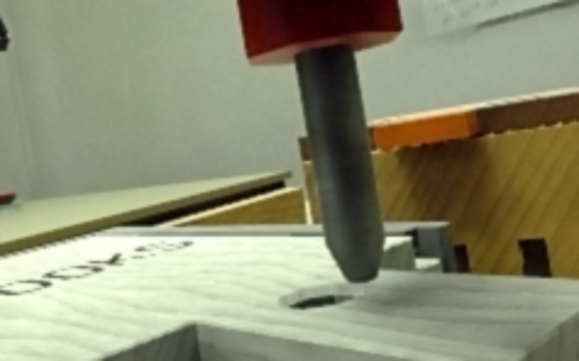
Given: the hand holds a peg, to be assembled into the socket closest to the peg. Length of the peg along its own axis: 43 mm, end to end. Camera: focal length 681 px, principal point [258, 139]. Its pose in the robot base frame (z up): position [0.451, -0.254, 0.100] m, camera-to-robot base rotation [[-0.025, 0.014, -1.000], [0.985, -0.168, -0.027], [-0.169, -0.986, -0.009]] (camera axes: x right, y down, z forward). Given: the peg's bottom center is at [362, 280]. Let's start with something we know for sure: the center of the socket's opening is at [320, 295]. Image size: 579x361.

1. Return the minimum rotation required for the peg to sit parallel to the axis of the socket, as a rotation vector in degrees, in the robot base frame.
[0, 1, 0]

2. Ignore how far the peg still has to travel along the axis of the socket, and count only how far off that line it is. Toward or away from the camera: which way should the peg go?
Away from the camera

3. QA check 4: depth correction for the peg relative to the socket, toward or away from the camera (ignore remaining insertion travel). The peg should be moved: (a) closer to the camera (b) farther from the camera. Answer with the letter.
b

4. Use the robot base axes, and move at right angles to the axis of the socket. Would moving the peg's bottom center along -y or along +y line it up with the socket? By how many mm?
4 mm -y

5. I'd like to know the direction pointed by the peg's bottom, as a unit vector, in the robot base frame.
[0.03, 0.00, -1.00]

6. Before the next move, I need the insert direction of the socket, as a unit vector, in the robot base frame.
[0.00, 0.00, -1.00]

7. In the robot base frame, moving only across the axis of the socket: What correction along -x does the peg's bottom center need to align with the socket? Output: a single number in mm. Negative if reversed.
6
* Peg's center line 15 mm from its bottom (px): [336, 130]
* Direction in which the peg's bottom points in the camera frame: [0.17, 0.99, -0.02]
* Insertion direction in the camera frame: [0.17, 0.99, 0.01]
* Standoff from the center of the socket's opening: 2 mm
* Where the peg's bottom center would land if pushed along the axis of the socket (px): [366, 303]
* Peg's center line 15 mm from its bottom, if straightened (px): [336, 130]
